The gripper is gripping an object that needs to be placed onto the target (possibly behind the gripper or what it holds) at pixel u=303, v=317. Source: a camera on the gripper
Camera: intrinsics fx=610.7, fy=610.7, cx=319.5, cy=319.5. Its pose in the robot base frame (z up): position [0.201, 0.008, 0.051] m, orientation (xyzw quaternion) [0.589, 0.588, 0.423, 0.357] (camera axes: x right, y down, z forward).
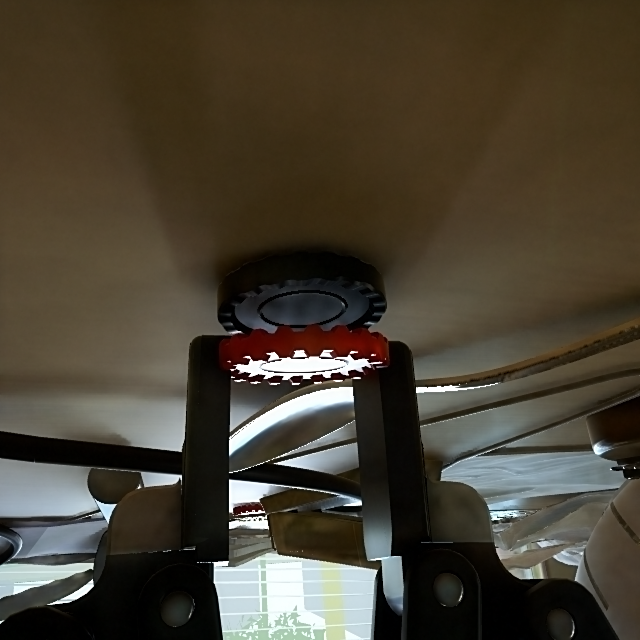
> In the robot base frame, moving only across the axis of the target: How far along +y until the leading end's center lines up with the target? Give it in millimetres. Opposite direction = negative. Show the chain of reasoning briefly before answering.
Move right ≈ 0.4 mm, along [-0.05, 1.00, 0.00]
Move to the far side ≈ -1.7 mm, along [1.00, 0.05, 0.00]
y: 0.4 × 1.0 + -1.7 × 0.05 = 0.3 mm
=> 0.3
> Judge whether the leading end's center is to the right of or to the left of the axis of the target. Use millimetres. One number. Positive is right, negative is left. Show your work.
Leading end at (302, 344), target at (303, 317)
Gap along the axis ≈ 4.7 mm
Pushed straight on, it lands at (301, 321)
Its miss has a component of 2.2 px left
Scale that way ≈ 5.27 px/mm
Offset = 2.2 / 5.27 = 0.4 mm
=> -0.4
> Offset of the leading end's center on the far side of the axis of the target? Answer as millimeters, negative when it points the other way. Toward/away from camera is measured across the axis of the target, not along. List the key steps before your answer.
Leading end at (302, 344), target at (303, 317)
Gap along the axis ≈ 4.7 mm
Pushed straight on, it lands at (301, 321)
Its miss has a component of 3.6 px to the far side
Scale that way ≈ 2.05 px/mm
Offset = 3.6 / 2.05 = 1.8 mm
=> 1.8
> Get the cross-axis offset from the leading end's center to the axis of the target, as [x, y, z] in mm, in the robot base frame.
[-1.8, 0.3, 0.0]
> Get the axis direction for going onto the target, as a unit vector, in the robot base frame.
[0.00, 0.00, -1.00]
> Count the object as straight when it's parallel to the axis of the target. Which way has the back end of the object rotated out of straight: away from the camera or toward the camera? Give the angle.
Away from the camera, 9°
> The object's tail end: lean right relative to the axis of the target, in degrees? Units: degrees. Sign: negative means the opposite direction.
-2
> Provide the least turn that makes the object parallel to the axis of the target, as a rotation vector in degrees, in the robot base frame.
[-2, -9, 0]
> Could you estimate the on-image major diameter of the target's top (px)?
170
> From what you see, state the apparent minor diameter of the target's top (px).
68
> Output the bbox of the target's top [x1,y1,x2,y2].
[217, 279, 387, 347]
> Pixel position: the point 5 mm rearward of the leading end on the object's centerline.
(303, 370)
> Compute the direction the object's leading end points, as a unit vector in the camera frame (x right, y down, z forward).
[-0.04, -0.97, 0.24]
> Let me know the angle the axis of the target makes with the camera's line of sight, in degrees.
67
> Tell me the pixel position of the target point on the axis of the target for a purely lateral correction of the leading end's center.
(304, 340)
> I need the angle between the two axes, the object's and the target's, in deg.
9
